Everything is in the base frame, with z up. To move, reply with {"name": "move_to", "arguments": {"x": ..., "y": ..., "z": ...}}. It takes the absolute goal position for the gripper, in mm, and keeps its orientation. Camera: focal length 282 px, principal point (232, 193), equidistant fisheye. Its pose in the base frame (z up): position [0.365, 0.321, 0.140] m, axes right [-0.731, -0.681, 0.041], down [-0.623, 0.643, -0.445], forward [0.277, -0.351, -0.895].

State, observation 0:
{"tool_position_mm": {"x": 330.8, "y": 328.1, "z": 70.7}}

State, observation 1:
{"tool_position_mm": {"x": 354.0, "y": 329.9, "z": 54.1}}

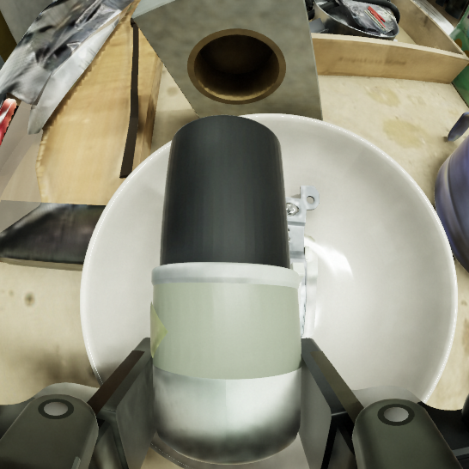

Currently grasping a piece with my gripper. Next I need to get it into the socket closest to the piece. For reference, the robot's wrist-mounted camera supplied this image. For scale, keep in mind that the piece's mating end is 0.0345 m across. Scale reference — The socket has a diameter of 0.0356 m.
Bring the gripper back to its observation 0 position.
{"name": "move_to", "arguments": {"x": 330.8, "y": 328.1, "z": 70.7}}
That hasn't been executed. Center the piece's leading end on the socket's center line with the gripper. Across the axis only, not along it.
{"name": "move_to", "arguments": {"x": 350.9, "y": 327.0, "z": 50.9}}
